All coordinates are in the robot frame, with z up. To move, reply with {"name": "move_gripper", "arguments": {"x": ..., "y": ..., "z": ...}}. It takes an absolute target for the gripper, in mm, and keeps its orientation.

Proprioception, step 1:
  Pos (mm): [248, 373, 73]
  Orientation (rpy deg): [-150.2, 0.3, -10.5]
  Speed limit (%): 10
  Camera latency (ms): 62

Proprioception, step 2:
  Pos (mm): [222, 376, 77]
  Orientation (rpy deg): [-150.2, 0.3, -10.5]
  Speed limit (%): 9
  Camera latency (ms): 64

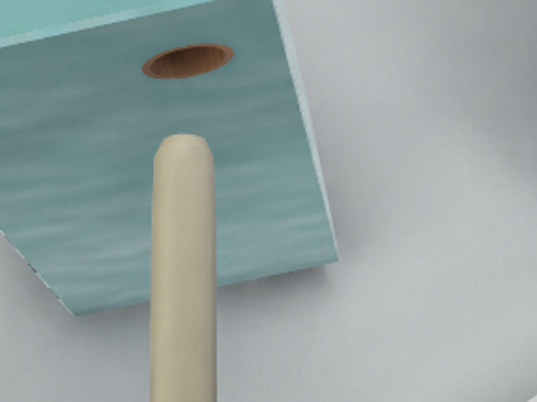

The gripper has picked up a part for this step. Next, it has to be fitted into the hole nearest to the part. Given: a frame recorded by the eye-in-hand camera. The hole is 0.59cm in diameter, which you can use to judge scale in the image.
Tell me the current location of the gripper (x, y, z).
[222, 376, 77]
